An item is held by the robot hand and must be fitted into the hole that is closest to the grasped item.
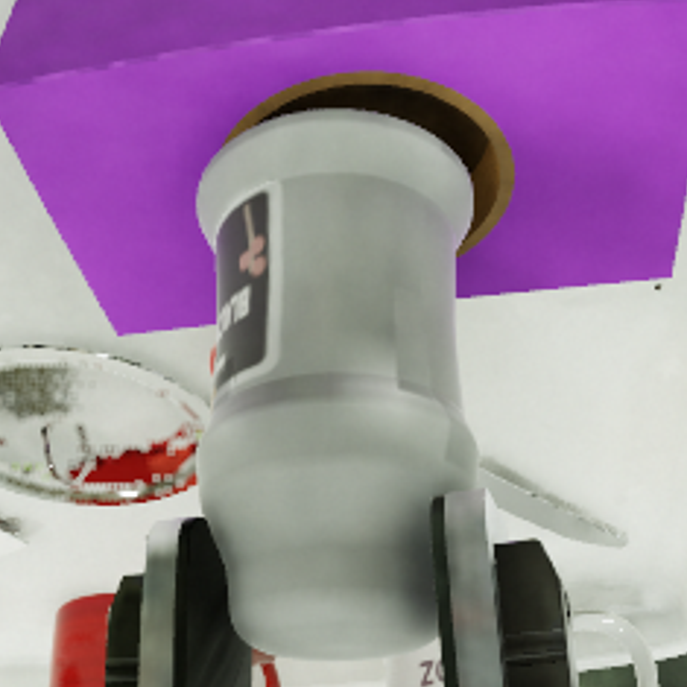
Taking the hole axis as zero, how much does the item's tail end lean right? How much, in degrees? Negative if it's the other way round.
0
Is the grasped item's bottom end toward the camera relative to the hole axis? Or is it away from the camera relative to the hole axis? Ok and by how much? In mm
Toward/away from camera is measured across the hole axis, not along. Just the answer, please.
toward, 2.4 mm
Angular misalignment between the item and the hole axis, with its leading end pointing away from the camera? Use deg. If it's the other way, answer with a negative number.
-5
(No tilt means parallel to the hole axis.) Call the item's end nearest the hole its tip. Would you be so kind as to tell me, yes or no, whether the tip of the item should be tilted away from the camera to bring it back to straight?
Yes
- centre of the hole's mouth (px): (364, 188)
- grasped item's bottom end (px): (335, 199)
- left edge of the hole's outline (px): (229, 192)
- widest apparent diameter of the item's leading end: 275 px
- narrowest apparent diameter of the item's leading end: 171 px
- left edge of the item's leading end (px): (199, 204)
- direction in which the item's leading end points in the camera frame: [-0.03, -0.88, 0.48]
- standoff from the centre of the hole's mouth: 4.9 mm
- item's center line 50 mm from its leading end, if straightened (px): (340, 480)
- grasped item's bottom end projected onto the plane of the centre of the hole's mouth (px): (335, 178)
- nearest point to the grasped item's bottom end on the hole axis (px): (365, 209)
